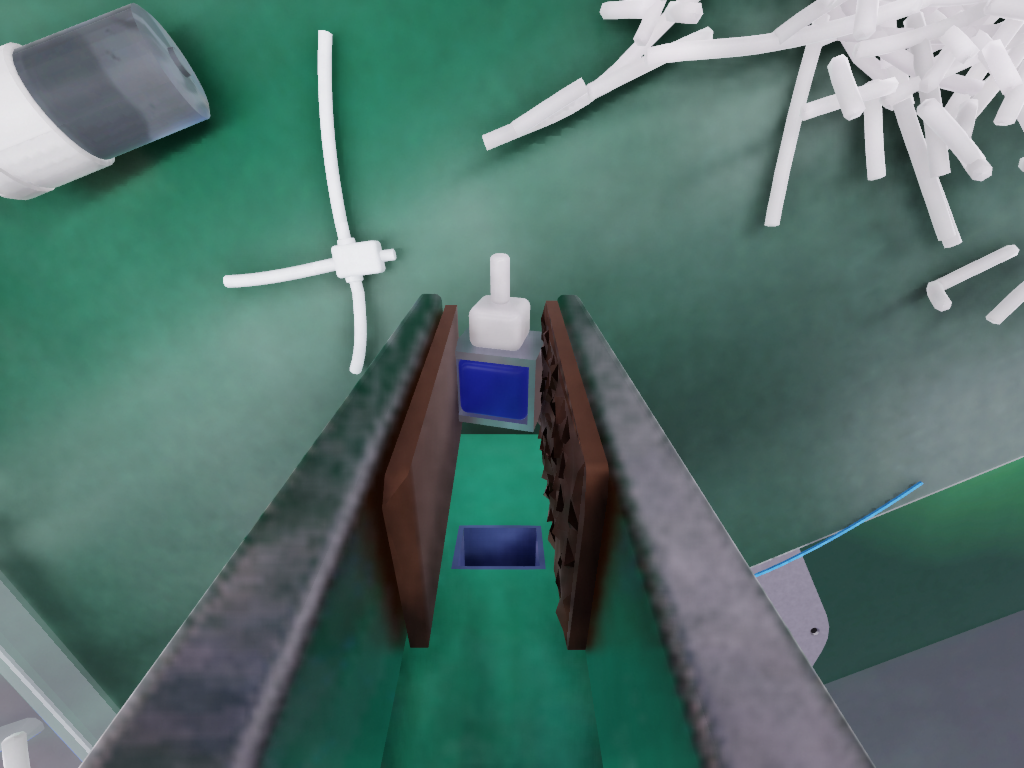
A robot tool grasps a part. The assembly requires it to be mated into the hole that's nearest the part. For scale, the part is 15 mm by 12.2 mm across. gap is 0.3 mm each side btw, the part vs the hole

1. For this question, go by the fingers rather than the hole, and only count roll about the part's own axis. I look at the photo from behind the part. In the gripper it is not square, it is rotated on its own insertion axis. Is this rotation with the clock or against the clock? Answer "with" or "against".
with

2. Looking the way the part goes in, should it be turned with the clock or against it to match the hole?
Against it

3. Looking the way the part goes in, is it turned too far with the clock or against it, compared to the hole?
With it

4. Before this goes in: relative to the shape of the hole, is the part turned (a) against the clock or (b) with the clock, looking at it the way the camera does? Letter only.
b

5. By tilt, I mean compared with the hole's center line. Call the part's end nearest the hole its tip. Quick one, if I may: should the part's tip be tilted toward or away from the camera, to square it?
Toward

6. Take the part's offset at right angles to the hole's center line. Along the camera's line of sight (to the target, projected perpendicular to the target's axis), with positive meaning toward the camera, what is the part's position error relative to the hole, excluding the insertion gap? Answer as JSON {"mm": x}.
{"mm": -2}

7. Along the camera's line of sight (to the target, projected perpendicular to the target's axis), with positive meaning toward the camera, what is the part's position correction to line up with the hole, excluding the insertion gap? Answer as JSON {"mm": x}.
{"mm": 2}
